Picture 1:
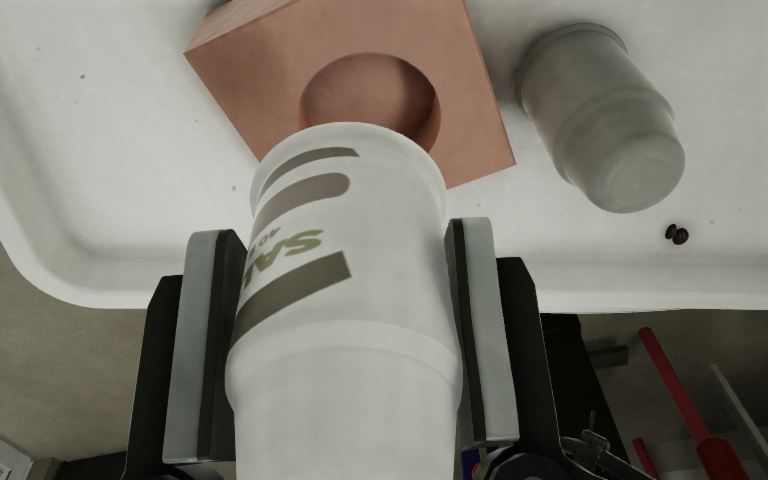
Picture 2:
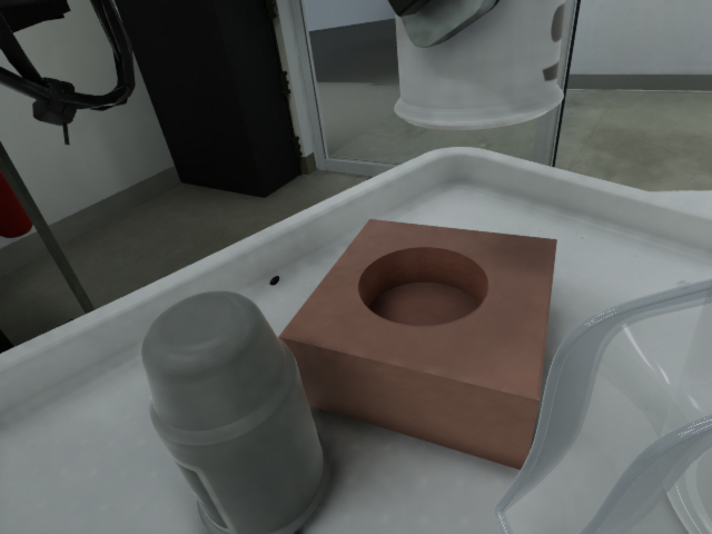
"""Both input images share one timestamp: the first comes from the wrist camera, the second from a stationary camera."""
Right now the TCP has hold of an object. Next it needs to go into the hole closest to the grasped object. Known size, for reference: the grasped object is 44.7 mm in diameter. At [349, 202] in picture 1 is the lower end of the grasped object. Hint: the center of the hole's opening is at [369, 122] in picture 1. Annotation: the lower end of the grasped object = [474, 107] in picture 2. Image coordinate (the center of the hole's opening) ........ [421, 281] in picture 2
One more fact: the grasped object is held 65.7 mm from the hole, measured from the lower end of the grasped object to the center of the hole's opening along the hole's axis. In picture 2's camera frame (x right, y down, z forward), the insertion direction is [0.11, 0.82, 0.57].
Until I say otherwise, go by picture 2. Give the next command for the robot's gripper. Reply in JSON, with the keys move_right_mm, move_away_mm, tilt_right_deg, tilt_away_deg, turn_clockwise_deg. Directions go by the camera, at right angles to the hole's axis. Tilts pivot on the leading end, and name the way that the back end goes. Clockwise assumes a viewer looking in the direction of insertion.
{"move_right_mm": -16.5, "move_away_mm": 5.4, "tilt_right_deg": 1, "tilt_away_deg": -1, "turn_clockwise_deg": 0}
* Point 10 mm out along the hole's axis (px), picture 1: [370, 137]
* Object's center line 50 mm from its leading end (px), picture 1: [347, 395]
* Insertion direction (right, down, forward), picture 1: [-0.04, -0.67, 0.74]
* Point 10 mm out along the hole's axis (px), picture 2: [421, 260]
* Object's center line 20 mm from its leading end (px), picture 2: [476, 26]
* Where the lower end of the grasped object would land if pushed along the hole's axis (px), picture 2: [466, 291]
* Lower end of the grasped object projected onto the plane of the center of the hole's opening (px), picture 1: [351, 77]
